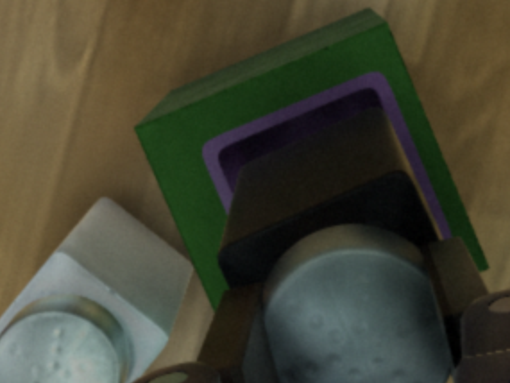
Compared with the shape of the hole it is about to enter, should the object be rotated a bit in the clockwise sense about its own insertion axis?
Yes
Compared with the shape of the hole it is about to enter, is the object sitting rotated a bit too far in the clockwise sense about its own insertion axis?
No
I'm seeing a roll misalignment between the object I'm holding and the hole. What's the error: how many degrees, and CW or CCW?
2° CCW
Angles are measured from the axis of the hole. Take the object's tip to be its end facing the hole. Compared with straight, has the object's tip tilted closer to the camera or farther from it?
Closer to the camera.
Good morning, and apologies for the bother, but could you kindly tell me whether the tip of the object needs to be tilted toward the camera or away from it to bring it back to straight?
Away
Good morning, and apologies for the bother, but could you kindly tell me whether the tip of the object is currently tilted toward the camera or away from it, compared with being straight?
Toward
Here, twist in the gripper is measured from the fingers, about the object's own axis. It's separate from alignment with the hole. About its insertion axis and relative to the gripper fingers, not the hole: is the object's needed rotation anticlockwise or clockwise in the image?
clockwise
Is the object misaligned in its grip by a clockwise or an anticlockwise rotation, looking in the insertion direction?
Anticlockwise
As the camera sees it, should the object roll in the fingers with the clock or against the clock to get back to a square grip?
with the clock
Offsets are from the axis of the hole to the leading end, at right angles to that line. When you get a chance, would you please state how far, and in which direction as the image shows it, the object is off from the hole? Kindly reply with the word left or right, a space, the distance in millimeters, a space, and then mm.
right 2.7 mm
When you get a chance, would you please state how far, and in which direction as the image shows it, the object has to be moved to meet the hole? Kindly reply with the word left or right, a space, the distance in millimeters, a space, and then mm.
left 2.7 mm
